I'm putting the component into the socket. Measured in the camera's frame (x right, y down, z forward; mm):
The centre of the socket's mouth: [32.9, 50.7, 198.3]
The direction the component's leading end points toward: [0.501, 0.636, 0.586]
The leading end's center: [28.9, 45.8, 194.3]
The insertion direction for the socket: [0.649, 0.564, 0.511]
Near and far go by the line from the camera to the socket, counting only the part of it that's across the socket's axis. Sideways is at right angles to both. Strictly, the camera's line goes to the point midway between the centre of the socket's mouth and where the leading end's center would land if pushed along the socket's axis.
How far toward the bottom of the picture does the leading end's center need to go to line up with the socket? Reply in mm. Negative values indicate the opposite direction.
1

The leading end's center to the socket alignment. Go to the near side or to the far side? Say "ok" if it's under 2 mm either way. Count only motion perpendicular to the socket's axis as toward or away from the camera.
ok

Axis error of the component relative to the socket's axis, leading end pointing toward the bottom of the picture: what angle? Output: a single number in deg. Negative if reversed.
8

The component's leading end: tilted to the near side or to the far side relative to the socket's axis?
far side
